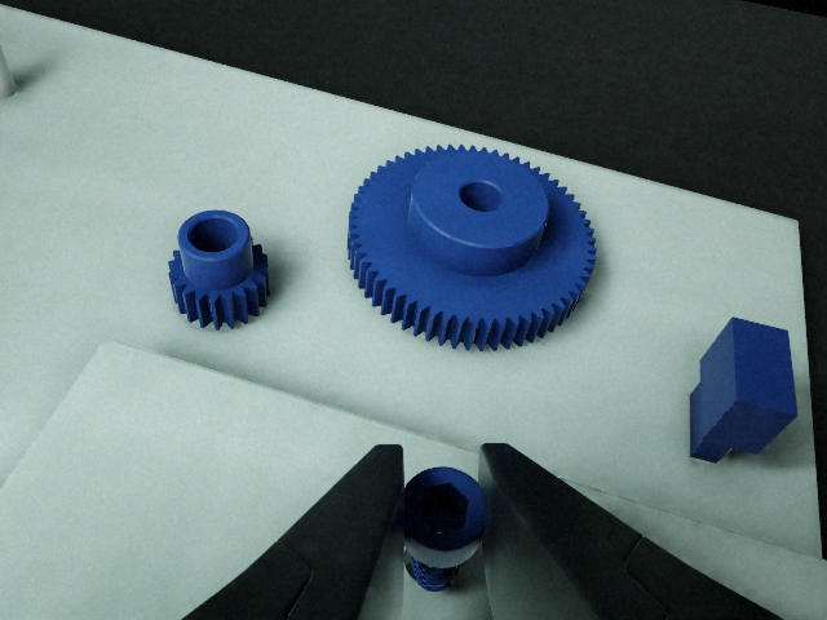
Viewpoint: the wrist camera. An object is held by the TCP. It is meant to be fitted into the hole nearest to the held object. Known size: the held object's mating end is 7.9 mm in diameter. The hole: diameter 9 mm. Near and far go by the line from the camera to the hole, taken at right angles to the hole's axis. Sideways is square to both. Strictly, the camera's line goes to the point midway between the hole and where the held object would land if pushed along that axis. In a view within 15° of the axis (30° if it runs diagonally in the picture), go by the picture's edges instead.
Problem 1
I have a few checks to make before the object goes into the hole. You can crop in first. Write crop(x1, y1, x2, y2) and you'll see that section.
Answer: crop(350, 460, 510, 620)
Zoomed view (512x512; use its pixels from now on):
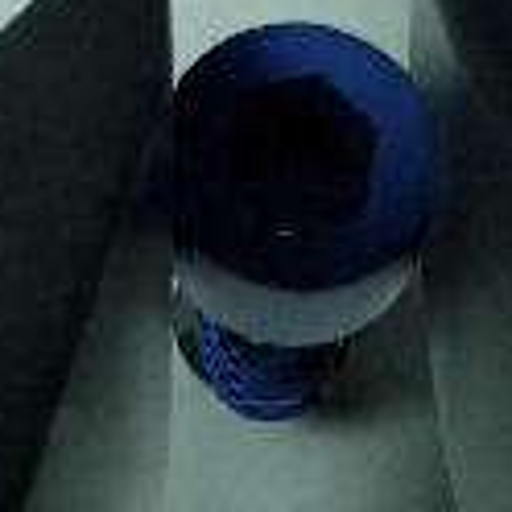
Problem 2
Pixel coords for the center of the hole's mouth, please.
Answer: (256, 315)
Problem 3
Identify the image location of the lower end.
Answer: (270, 344)
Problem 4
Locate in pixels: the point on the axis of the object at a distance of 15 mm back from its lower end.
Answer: (284, 249)
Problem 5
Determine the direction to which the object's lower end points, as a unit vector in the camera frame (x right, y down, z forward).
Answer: [-0.02, 0.59, 0.81]
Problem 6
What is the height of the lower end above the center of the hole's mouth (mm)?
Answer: 2.4
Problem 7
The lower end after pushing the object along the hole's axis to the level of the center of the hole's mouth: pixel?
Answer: (264, 359)
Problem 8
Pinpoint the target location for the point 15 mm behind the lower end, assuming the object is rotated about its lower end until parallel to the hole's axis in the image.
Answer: (311, 239)
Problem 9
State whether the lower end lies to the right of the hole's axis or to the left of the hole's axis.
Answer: right
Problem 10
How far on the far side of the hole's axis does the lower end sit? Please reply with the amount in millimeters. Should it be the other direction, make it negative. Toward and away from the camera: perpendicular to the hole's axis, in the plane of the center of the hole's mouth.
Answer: -2.0
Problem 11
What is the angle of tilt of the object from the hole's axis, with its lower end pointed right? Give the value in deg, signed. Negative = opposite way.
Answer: 4
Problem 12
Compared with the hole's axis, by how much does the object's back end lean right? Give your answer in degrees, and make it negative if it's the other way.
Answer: -4
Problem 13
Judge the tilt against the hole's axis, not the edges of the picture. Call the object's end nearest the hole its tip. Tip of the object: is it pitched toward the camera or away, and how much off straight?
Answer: Away, 4°
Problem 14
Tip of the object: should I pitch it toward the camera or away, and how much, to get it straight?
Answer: Toward, 4°
